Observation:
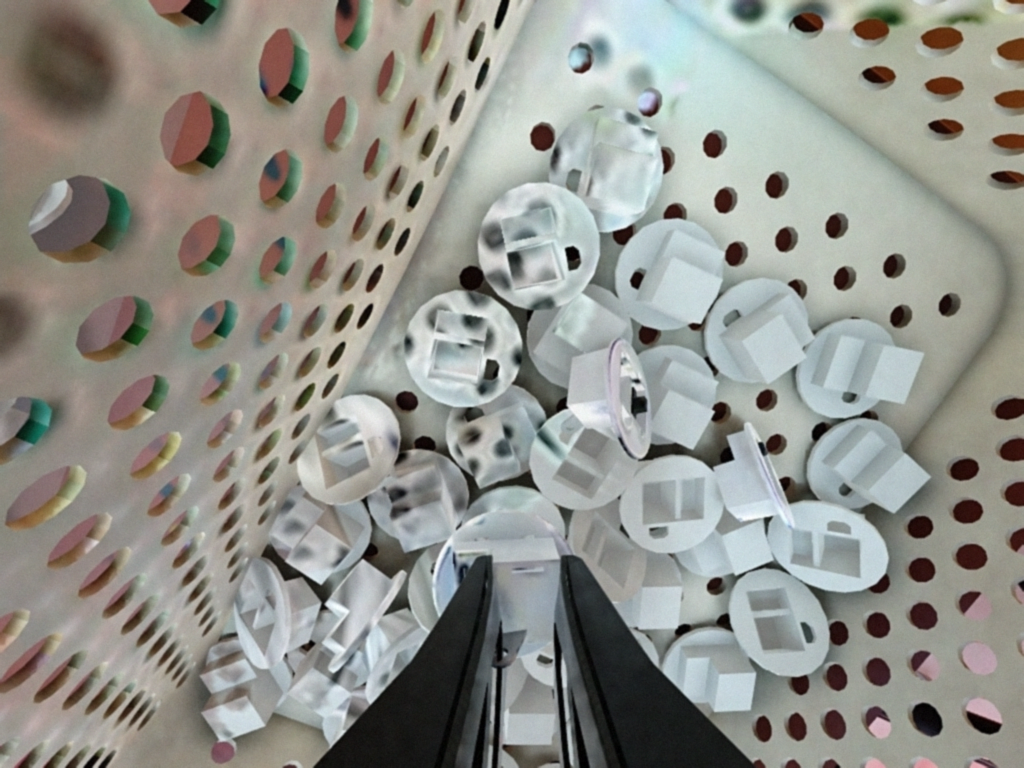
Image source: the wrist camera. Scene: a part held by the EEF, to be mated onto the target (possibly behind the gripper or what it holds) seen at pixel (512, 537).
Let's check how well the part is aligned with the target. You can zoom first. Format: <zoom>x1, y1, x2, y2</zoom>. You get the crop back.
<zoom>300, 388, 680, 768</zoom>
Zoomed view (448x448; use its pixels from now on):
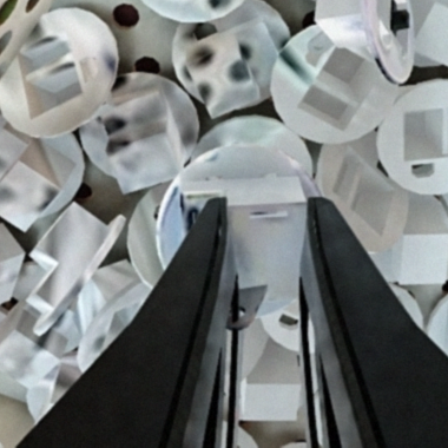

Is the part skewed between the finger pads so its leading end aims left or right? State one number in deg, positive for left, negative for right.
4

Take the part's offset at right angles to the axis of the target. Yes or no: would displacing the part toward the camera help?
No

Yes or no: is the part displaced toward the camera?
Yes

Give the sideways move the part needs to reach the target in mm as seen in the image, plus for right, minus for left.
+2.8 mm

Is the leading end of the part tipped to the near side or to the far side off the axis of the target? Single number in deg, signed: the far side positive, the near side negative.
15

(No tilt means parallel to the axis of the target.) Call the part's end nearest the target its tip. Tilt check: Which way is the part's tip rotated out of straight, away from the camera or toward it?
The tip is rotated 15° away from the camera.
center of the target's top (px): (250, 175)
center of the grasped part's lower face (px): (242, 226)
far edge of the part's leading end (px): (251, 311)
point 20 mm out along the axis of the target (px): (256, 223)
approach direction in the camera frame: [-0.06, -0.22, 0.97]
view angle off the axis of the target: 32°
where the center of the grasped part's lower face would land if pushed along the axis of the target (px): (236, 140)
